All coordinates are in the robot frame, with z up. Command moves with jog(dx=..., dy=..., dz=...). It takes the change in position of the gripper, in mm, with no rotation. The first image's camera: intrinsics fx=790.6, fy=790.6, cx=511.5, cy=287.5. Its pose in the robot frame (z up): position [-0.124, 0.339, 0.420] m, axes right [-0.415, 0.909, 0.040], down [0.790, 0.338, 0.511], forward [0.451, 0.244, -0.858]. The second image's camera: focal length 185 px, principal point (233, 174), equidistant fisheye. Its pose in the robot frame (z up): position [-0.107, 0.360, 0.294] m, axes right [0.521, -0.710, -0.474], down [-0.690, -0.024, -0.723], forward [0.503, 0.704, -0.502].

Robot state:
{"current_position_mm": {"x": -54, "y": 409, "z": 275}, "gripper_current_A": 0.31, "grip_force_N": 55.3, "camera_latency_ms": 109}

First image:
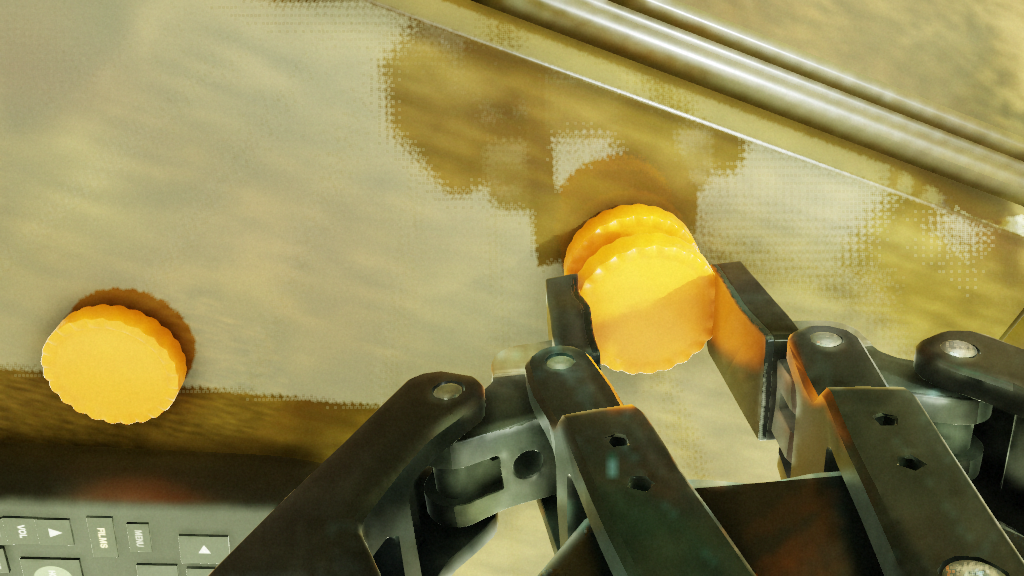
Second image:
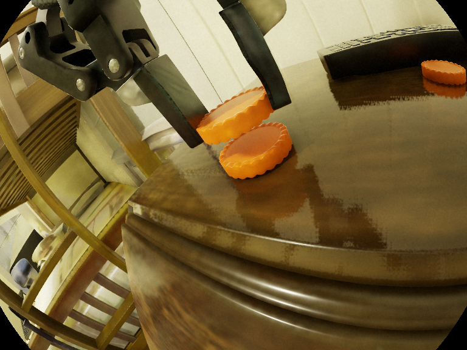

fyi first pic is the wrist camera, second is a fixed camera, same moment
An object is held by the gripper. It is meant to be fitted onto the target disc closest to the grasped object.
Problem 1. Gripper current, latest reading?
0.31 A
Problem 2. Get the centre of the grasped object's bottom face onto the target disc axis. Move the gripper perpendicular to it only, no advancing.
jog(dx=1, dy=1, dz=0)
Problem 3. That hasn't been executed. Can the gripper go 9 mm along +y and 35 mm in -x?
jog(dx=-35, dy=9, dz=0)
